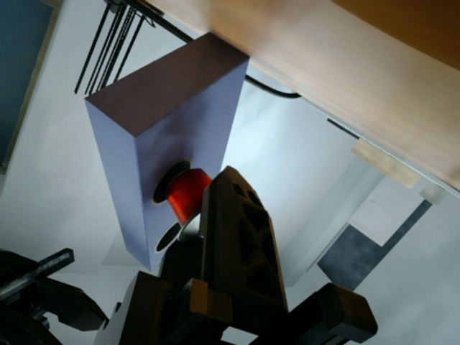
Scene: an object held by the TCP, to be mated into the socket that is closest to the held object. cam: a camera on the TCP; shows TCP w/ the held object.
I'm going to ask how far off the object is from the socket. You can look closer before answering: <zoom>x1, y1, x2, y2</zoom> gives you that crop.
<zoom>150, 120, 250, 220</zoom>
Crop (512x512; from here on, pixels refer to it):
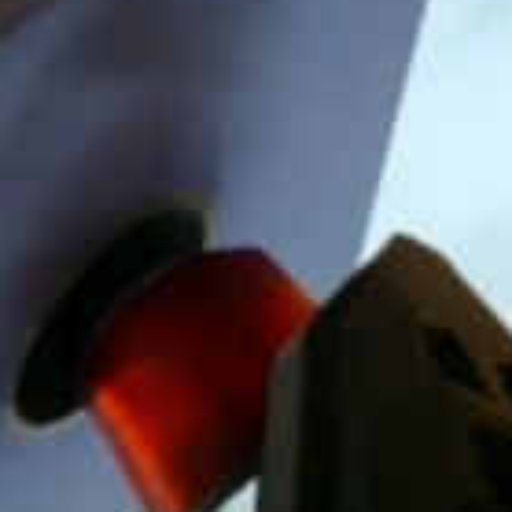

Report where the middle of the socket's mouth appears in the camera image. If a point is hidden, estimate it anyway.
(114, 316)

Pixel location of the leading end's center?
(152, 297)

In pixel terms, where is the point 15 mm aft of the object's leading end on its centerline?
(237, 408)

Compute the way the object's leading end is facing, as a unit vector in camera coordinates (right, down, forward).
[-0.61, -0.72, 0.34]

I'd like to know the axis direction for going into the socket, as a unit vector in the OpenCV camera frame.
[-0.78, -0.58, 0.23]

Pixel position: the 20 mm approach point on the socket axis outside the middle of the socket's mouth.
(264, 435)

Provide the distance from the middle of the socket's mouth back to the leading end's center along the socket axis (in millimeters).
2 mm

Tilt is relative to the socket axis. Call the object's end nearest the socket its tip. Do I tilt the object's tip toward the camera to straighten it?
Yes.

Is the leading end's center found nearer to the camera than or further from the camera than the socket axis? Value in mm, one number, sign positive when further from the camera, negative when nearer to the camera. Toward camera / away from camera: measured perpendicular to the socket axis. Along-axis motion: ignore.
0

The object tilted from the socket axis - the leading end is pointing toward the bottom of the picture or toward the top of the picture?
up

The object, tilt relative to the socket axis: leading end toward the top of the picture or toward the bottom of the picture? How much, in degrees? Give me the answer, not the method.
up, 13 degrees
